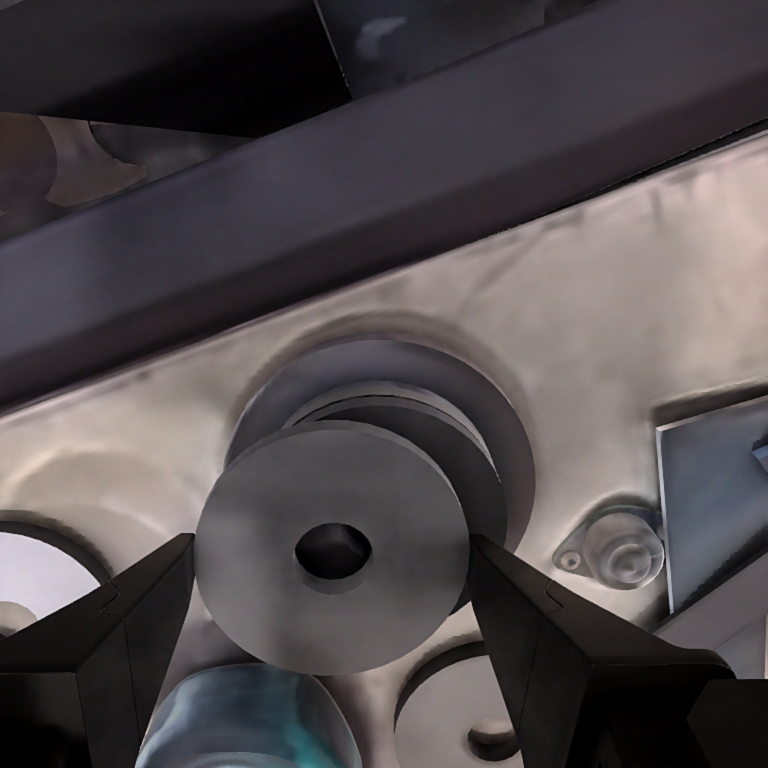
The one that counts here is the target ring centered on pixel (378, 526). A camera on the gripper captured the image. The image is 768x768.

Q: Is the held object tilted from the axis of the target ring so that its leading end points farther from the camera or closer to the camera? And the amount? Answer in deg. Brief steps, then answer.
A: If it were straight, the held object would be seen about 31° from end-on
It's seen about 29° from end-on
Its tail end leans 31 - 29 = 2° closer to the camera, so its leading end points farther from the camera
Answer: 2 degrees farther
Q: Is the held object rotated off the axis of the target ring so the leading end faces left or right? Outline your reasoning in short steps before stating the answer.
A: Leading end at (333, 545)
10 mm back along its center line: (333, 564)
If it were straight, that would be at (331, 564)
The difference has a component of 2.3 px right
At about 3.77 px/mm, that's 2.3 / 3.77 = 0.6 mm
Its tail end leans asin(0.6 / 10) = 3° that way, so its leading end points left
Answer: Left
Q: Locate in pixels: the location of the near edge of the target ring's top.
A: (385, 404)
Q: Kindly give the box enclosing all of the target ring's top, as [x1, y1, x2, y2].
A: [249, 405, 507, 635]
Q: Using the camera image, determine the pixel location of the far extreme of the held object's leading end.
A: (329, 658)
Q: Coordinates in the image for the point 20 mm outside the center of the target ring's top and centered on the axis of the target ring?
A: (379, 564)
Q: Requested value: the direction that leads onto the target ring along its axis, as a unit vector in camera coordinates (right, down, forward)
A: [-0.01, -0.31, 0.95]
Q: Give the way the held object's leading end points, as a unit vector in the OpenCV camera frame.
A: [-0.08, -0.28, 0.96]
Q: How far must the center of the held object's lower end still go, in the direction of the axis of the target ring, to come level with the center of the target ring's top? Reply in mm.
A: 6.9 mm
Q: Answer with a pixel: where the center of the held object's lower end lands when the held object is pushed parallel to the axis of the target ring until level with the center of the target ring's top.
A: (334, 532)
